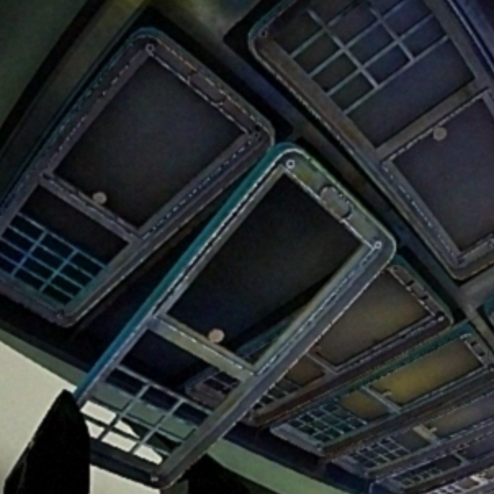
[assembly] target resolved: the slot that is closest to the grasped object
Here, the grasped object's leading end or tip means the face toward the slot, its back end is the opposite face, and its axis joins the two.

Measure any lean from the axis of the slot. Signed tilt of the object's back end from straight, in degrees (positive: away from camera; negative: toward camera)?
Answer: -18°
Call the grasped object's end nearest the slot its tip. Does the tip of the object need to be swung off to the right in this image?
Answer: Yes.
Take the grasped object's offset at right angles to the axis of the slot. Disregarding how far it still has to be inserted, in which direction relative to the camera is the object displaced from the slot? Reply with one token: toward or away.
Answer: toward
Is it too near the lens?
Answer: Yes
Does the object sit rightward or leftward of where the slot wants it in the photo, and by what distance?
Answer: Leftward, 3.6 mm
